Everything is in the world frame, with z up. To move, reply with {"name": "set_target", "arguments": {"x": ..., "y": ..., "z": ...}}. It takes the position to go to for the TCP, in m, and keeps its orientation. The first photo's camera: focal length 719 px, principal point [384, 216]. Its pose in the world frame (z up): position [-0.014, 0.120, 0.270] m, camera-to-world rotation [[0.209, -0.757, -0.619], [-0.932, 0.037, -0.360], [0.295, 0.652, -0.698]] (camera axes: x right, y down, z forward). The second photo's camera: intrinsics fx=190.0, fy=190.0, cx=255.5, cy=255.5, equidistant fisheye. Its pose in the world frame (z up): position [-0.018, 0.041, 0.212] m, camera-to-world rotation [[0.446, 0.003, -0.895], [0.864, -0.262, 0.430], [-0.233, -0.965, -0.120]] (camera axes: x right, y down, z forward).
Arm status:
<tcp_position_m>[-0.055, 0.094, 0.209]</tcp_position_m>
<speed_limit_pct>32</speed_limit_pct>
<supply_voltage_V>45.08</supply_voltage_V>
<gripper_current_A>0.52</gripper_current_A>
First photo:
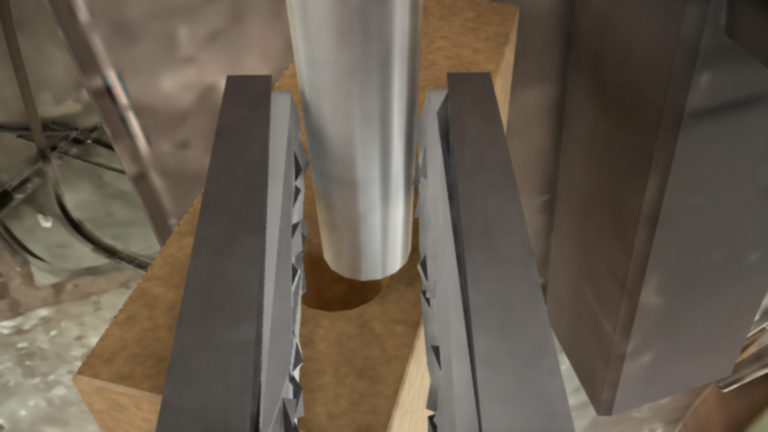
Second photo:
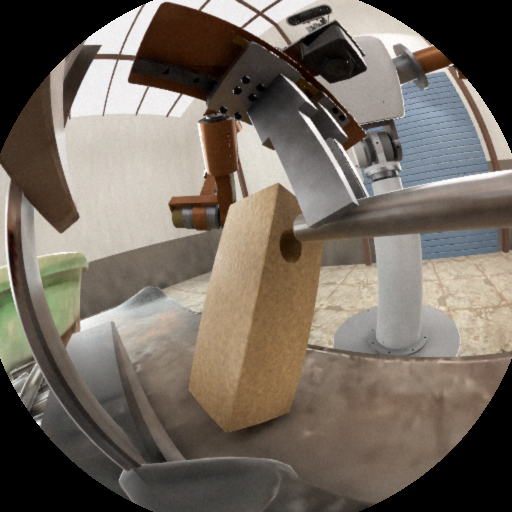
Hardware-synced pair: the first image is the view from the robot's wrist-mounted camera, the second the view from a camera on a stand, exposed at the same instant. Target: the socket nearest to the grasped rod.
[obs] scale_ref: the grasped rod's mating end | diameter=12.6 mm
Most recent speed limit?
32%
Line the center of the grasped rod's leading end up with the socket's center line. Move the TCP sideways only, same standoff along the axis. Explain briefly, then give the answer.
Now at [-0.055, 0.094, 0.209]
Move by [-0.001, 0.003, -0.006]
x: -0.055 - 0.001 = -0.056
y: 0.094 + 0.003 = 0.097
z: 0.209 - 0.006 = 0.203
So: {"name": "set_target", "arguments": {"x": -0.056, "y": 0.097, "z": 0.203}}
